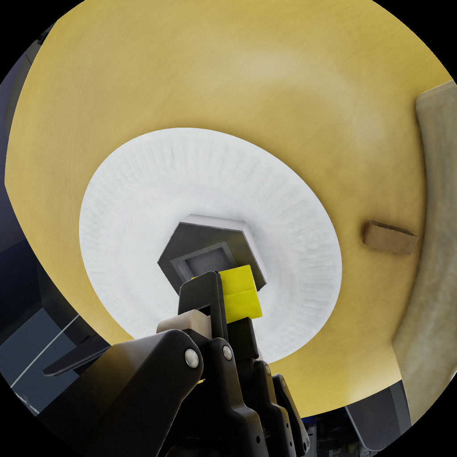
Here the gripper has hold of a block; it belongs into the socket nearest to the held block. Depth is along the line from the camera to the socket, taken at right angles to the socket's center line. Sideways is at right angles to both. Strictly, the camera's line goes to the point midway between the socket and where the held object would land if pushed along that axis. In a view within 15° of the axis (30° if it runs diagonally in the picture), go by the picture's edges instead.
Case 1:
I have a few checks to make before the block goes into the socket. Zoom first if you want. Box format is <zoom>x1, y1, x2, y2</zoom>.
<zoom>160, 170, 330, 340</zoom>
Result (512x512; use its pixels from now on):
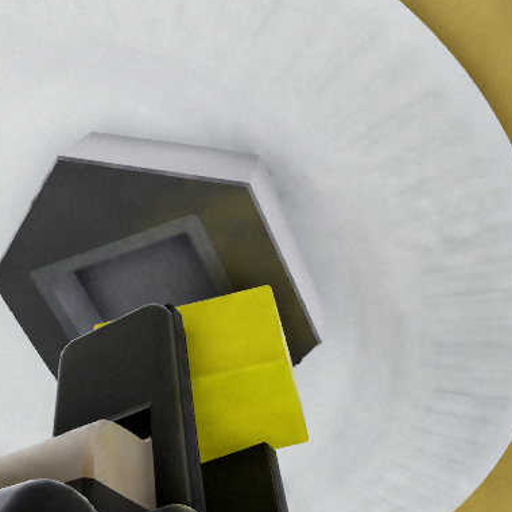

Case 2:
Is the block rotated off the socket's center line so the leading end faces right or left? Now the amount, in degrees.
Left, 18 degrees

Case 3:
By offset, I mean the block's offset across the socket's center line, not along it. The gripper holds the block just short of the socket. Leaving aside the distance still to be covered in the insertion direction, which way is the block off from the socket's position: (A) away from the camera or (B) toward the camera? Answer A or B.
B

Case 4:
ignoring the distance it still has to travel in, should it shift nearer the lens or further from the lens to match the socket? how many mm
further from the lens, 6 mm

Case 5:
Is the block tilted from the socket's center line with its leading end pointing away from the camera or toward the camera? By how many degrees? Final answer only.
Toward, 6 degrees

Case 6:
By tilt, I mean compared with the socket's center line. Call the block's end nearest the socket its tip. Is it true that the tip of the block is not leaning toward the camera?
No

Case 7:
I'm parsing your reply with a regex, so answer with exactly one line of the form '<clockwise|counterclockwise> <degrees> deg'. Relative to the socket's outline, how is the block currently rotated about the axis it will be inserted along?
clockwise 11 deg

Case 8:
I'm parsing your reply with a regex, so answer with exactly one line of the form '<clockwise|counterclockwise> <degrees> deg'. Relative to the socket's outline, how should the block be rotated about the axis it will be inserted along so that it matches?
counterclockwise 11 deg

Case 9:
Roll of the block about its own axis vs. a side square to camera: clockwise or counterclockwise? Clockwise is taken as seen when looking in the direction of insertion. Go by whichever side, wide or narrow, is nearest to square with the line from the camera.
Counterclockwise

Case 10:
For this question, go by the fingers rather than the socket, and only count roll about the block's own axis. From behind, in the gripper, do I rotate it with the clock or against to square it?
against

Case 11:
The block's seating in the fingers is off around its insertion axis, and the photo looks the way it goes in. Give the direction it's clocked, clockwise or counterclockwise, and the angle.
clockwise, 15°

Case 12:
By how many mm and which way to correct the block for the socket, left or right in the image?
13 mm left

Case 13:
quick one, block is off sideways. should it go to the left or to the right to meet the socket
to the left

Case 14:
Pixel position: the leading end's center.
[199, 350]

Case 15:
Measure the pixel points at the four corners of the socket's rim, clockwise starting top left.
[45, 278], [186, 230], [246, 347], [109, 380]

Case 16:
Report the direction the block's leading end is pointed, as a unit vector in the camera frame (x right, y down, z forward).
[-0.06, -0.52, 0.85]

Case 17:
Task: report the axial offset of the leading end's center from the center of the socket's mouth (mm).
11 mm

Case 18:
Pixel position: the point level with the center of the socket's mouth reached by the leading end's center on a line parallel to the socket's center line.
[210, 319]

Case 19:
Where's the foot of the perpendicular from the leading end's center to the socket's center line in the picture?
[127, 343]
